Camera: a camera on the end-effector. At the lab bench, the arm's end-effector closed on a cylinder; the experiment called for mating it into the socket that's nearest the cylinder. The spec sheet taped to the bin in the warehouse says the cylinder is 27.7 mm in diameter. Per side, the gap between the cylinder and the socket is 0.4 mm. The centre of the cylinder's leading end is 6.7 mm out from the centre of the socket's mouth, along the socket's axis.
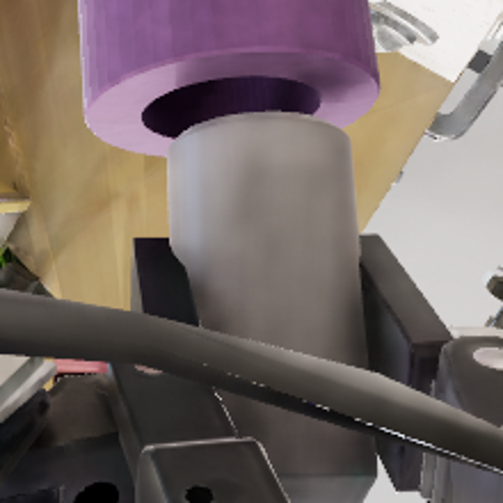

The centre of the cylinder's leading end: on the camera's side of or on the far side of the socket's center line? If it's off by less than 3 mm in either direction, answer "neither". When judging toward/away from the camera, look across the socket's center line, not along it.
Camera's side
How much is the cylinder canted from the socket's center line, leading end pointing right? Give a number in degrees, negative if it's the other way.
2
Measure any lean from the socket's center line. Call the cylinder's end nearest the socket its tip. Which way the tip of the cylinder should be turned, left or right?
It should be turned to the left.
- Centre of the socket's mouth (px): (230, 111)
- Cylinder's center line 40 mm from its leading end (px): (272, 403)
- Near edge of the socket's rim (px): (226, 77)
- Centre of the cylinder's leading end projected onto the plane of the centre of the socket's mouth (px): (252, 96)
